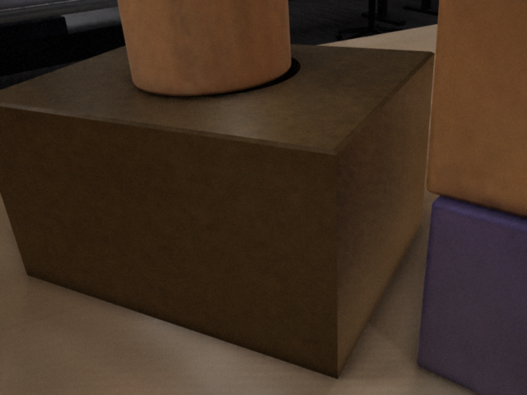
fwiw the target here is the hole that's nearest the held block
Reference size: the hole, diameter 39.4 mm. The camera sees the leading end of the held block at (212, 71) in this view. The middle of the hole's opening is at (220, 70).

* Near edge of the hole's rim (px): (224, 95)
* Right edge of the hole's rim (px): (300, 63)
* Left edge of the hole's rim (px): (139, 78)
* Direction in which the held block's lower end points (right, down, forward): [0.08, 0.88, 0.47]
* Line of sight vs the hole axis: 75.0°
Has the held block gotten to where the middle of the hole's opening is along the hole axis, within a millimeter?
Yes
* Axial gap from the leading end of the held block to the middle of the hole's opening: 0 mm
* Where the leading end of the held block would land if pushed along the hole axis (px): (213, 73)
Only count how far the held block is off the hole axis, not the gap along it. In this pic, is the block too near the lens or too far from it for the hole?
Too near
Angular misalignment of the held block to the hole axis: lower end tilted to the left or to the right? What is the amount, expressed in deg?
0.7° right
